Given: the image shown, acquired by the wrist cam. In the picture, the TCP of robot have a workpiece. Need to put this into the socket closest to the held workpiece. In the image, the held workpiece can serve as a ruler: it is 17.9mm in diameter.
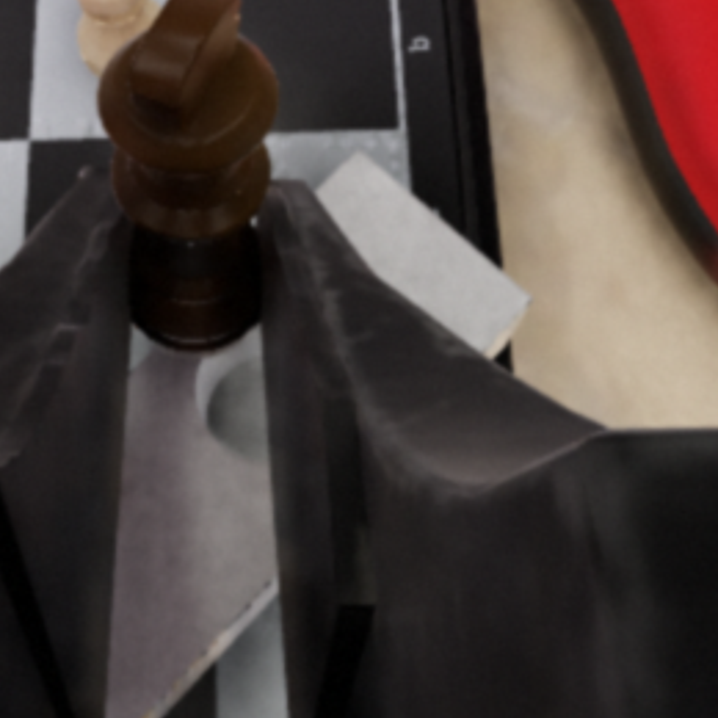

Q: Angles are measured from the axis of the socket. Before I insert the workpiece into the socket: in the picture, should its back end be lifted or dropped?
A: Dropped
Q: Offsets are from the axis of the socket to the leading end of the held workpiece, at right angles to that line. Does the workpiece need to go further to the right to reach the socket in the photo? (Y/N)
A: Y
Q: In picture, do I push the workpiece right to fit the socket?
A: Yes
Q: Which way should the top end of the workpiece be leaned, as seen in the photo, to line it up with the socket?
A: Left
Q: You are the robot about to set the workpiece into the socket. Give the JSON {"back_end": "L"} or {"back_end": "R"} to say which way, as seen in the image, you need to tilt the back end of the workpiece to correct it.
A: {"back_end": "L"}
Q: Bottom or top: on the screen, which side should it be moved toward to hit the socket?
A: bottom
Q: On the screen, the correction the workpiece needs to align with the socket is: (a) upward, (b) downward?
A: (b) downward
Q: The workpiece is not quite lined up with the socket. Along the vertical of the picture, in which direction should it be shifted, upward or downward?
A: Downward
